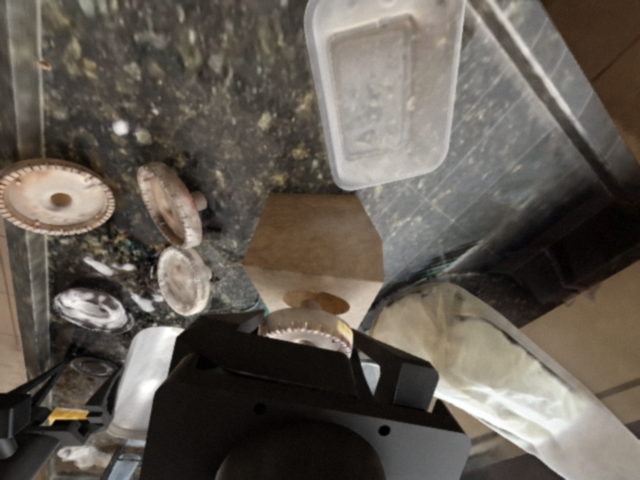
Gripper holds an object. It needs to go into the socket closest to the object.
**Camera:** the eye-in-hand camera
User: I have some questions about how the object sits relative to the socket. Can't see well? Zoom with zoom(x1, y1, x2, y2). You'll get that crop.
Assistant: zoom(220, 230, 380, 390)
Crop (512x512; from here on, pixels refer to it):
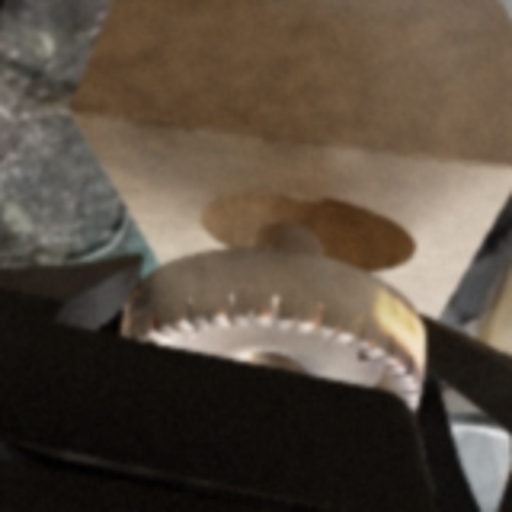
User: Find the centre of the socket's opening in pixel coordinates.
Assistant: (306, 237)
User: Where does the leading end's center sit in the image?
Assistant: (286, 243)
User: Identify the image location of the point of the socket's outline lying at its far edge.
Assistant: (300, 269)
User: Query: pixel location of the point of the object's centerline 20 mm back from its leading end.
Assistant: (277, 316)
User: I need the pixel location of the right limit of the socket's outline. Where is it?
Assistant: (413, 255)
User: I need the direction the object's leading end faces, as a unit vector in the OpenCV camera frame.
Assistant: [0.07, -0.63, 0.77]
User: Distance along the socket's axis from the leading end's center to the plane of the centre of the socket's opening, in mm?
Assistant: 5.9 mm
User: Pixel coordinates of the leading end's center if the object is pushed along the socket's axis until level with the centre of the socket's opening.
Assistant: (289, 222)
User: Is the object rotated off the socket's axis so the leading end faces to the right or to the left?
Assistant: Left
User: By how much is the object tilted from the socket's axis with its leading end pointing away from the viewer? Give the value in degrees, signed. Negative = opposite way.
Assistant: 15
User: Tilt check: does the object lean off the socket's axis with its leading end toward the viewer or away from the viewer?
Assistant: Away
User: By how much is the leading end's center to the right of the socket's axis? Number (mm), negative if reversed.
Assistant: -5.2
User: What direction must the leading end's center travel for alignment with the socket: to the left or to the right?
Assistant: Right
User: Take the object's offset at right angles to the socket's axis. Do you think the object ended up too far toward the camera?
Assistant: Yes
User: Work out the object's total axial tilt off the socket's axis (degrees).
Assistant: 15
